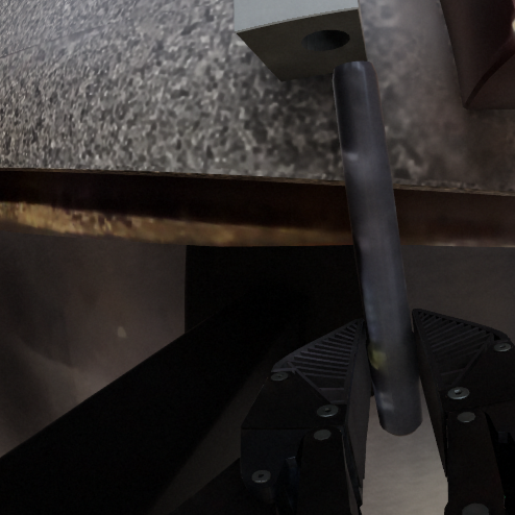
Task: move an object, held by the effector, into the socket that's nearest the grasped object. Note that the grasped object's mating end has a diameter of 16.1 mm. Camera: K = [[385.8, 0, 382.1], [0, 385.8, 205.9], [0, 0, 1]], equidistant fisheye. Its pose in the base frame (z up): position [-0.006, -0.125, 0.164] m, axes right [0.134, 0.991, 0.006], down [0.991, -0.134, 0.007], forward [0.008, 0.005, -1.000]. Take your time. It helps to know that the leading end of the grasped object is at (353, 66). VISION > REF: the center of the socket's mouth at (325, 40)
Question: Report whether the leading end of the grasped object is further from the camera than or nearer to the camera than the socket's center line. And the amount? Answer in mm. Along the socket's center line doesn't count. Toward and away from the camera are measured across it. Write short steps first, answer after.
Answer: Leading end at (353, 66), socket at (325, 40)
Gap along the axis ≈ 11.9 mm
Pushed straight in, it lands at (349, 37)
Its miss has a component of 0.8 px nearer to the camera
Scale that way ≈ 1.14 px/mm
Offset = 0.8 / 1.14 = 0.7 mm
=> Nearer, 0.7 mm
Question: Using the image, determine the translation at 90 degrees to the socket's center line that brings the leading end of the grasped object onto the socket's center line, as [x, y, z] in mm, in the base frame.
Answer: [0.0, -8.8, -0.2]
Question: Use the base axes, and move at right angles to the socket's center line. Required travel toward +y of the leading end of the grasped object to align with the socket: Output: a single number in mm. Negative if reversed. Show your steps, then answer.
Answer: Move to the right ≈ -8.8 mm, along [0.00, 1.00, -0.06]
Move further from the camera ≈ 0.7 mm, along [0.00, -0.06, -1.00]
y: -8.8 × 1.0 + 0.7 × -0.06 = -8.8 mm
=> -8.8
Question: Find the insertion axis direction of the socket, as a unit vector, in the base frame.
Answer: [-1.00, 0.00, 0.00]
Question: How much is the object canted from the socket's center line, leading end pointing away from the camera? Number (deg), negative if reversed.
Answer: -4
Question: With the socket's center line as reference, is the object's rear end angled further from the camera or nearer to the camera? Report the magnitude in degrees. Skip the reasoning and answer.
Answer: Further, 4°
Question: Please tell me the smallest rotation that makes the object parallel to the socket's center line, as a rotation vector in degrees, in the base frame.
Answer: [0, -4, 0]
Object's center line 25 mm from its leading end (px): (362, 135)
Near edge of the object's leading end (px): (353, 60)
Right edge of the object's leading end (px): (374, 64)
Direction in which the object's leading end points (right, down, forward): [-0.13, -0.99, -0.08]
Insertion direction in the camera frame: [-0.13, -0.99, -0.01]
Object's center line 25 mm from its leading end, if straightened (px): (362, 135)
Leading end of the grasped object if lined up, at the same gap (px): (328, 70)
